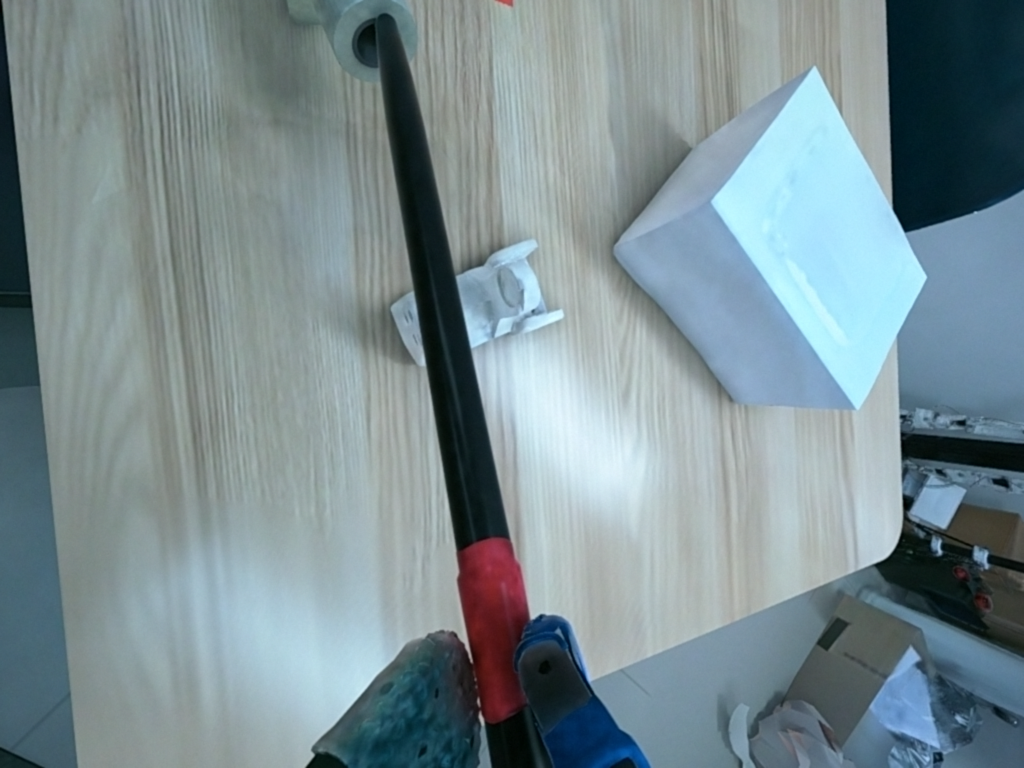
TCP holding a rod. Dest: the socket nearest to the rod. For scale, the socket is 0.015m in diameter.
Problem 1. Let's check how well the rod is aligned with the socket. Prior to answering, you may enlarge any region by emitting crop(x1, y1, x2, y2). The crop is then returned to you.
crop(310, 0, 440, 130)
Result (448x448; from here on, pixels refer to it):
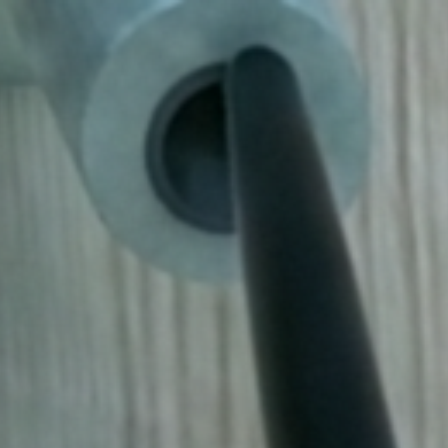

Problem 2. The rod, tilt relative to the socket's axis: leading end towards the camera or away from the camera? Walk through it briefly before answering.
Leading end at (261, 74)
30 mm back along its center line: (298, 278)
If it were straight, that would be at (377, 336)
The difference has a component of 71.7 px towards the camera
At about 8.63 px/mm, that's 71.7 / 8.63 = 8.3 mm
Its rear end leans asin(8.3 / 30) = 16° that way, so its leading end points away from the camera
So: Away

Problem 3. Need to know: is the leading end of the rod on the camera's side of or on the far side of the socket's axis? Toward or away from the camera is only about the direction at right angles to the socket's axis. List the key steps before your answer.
Leading end at (261, 74), socket at (232, 152)
Gap along the axis ≈ 0.5 mm
Pushed straight in, it lands at (259, 70)
Its miss has a component of 61.6 px towards the camera
Scale that way ≈ 9.63 px/mm
Offset = 61.6 / 9.63 = 6.4 mm
So: Camera's side

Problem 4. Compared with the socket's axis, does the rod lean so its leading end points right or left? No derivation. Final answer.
Right
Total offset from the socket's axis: 8.8 mm
